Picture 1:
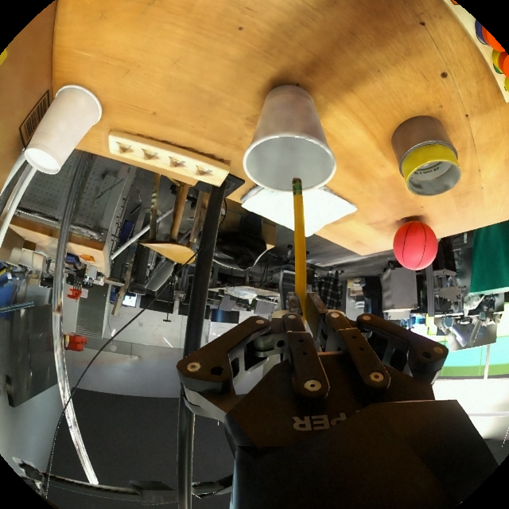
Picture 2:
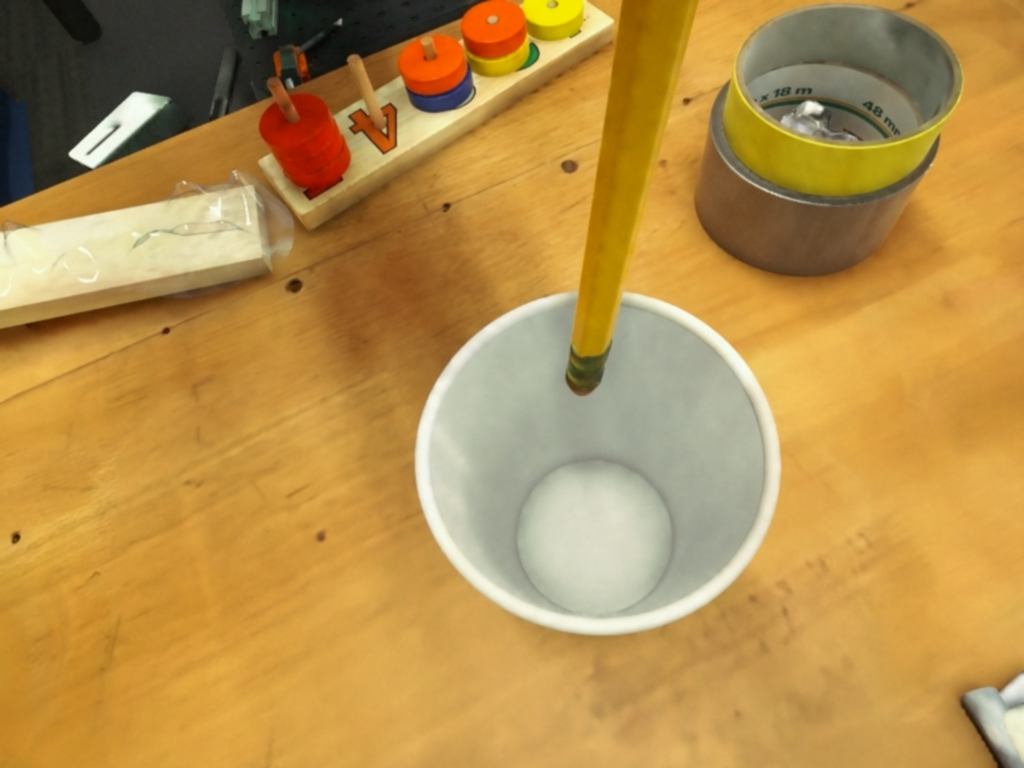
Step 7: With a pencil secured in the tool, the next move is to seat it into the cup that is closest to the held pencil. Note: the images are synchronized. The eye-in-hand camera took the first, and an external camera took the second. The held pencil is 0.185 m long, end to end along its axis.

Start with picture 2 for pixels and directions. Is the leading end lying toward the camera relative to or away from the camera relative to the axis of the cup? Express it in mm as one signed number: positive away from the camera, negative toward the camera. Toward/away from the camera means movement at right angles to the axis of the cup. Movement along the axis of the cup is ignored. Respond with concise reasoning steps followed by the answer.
Picture 2: leading end at (583, 384), cup at (590, 439)
Picture 1: leading end at (296, 178), cup at (289, 168)
Let g be the gap along the axis, d the offset away from picture 2's camera, and s the offset to the right in picture 2
s ≈ -1.3 mm
In picture 2 it looks 12.5 mm out along the axis: 0.36 g + 0.93 d + 0.01 s = 12.5
In picture 1 it looks 8.4 mm out along the axis: 0.78 g - 0.26 d + 0.57 s = 8.4
Solving: g = 14.4 mm, d = 7.9 mm
Answer: 7.9
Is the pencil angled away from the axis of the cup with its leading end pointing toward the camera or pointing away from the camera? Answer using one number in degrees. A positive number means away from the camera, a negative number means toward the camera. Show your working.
Leading end at (583, 384)
50 mm back along its center line: (613, 240)
If it were straight, that would be at (576, 247)
The difference has a component of 6.1 px away from the camera
At about 5.04 px/mm, that's 6.1 / 5.04 = 1.2 mm
Its rear end leans asin(1.2 / 50) = 1° that way, so its leading end points toward the camera
Answer: -1
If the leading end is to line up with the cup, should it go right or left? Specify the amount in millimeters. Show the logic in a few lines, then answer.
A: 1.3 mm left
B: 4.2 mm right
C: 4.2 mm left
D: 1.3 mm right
Leading end at (583, 384), cup at (590, 439)
Gap along the axis ≈ 14.4 mm
Pushed straight in, it lands at (584, 409)
Its miss has a component of 5.2 px left
Scale that way ≈ 4.07 px/mm
Offset = 5.2 / 4.07 = 1.3 mm
Answer: D
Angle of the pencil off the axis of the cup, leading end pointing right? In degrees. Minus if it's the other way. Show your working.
Leading end at (583, 384)
50 mm back along its center line: (613, 240)
If it were straight, that would be at (576, 247)
The difference has a component of 37.0 px right
At about 6.34 px/mm, that's 37.0 / 6.34 = 5.8 mm
Its rear end leans asin(5.8 / 50) = 7° that way, so its leading end points left
Answer: -7
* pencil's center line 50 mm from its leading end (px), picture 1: (299, 231)
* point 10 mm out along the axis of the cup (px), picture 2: (590, 423)
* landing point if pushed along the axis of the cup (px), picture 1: (296, 165)
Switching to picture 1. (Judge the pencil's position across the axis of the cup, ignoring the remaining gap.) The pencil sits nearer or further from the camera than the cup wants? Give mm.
Nearer, 4.3 mm.
